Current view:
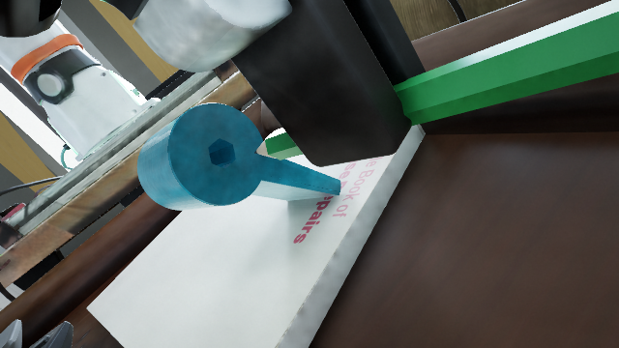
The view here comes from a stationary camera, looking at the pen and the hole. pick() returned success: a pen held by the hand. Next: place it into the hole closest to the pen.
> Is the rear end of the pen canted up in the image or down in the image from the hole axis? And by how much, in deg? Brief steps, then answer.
Leading end at (254, 152)
50 mm back along its center line: (400, 105)
If it were straight, that would be at (400, 104)
The difference has a component of 0.8 px down in the image
At about 5.77 px/mm, that's 0.8 / 5.77 = 0.1 mm
Its rear end leans asin(0.1 / 50) = 0° that way
Answer: 0°

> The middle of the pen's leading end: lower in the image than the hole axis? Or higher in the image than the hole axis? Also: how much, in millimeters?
2.9 mm lower

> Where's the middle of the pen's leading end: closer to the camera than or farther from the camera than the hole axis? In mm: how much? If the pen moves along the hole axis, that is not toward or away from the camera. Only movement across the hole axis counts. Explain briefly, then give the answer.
Leading end at (254, 152), hole at (222, 153)
Gap along the axis ≈ 7.1 mm
Pushed straight in, it lands at (243, 156)
Its miss has a component of 18.2 px farther from the camera
Scale that way ≈ 3.02 px/mm
Offset = 18.2 / 3.02 = 6.0 mm
Answer: 6.0 mm farther
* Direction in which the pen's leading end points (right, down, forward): [-0.63, 0.12, 0.77]
